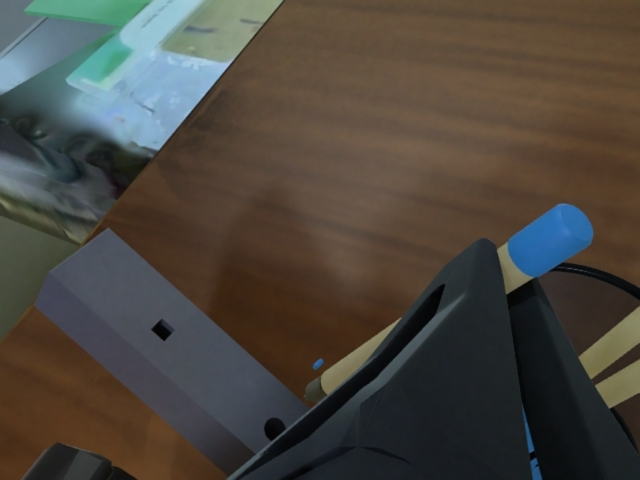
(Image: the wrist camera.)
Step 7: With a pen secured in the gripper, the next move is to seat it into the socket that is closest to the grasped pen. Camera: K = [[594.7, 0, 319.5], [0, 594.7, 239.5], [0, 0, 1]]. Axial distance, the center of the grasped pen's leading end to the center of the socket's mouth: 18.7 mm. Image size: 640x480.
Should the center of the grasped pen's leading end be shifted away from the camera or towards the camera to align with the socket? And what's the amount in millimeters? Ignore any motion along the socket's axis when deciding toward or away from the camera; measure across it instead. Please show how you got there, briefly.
Leading end at (304, 398), socket at (275, 429)
Gap along the axis ≈ 18.7 mm
Pushed straight in, it lands at (278, 415)
Its miss has a component of 9.6 px away from the camera
Scale that way ≈ 2.44 px/mm
Offset = 9.6 / 2.44 = 3.9 mm
So: 3.9 mm towards
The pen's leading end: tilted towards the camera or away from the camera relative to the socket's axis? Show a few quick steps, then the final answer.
If it were straight, the pen would be seen about 36° from end-on
It's seen about 31° from end-on
Its rear end leans 36 - 31 = 5° towards the camera, so its leading end points away from the camera
So: away
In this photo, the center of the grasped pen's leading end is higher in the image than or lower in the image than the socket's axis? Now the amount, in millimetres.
3.5 mm higher
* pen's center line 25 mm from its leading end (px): (340, 374)
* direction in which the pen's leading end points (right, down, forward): [-0.45, 0.49, 0.75]
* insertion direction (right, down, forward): [-0.52, 0.51, 0.68]
